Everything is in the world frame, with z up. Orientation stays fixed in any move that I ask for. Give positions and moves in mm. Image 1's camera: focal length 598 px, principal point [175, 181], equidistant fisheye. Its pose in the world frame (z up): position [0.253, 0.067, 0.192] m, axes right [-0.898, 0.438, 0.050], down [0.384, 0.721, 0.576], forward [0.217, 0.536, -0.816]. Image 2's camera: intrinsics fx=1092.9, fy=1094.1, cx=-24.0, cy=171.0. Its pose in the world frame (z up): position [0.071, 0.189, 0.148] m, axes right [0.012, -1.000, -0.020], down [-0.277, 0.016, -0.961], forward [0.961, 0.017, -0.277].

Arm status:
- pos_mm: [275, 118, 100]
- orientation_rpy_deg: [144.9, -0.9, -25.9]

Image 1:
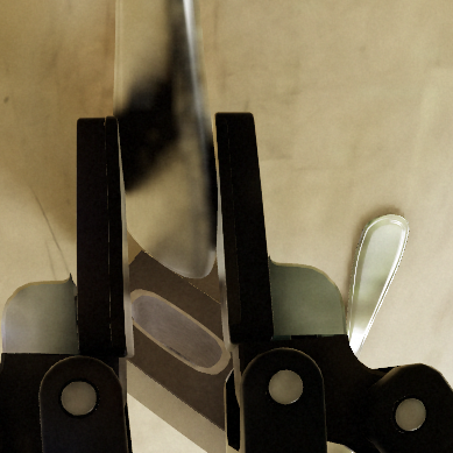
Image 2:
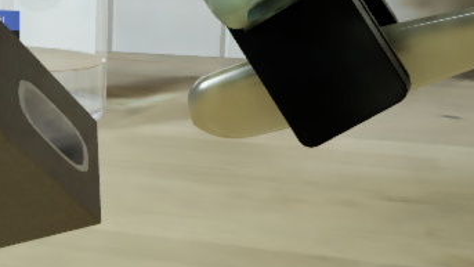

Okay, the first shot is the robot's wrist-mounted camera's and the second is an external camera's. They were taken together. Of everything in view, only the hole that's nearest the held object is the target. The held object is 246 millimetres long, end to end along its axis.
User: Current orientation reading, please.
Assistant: [144.9, -0.9, -25.9]

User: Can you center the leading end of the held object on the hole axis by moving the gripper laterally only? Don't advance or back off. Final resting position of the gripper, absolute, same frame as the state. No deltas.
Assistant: [276, 120, 105]
